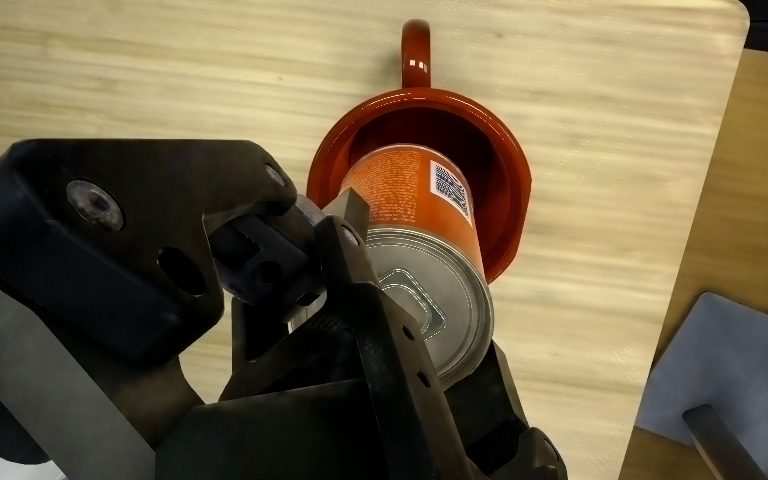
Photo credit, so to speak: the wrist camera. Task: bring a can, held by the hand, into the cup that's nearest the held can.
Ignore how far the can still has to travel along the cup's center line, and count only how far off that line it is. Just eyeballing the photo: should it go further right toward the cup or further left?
It should go further right.
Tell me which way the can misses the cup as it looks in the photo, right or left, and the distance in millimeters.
Left, 5 millimeters
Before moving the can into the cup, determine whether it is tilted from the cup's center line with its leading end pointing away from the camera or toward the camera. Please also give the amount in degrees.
toward, 4°
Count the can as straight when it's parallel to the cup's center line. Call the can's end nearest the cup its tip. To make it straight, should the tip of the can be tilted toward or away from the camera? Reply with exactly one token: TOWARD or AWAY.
AWAY
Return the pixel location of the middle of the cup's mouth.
[418, 205]
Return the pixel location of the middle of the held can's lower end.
[404, 209]
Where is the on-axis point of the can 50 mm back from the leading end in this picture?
[398, 264]
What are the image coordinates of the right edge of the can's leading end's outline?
[472, 216]
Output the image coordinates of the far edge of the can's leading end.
[398, 270]
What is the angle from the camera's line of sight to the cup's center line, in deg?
16°
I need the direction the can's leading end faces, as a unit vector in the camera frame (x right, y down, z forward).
[0.07, -0.39, 0.92]
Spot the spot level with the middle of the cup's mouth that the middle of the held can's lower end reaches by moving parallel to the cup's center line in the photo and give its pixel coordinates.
[405, 205]
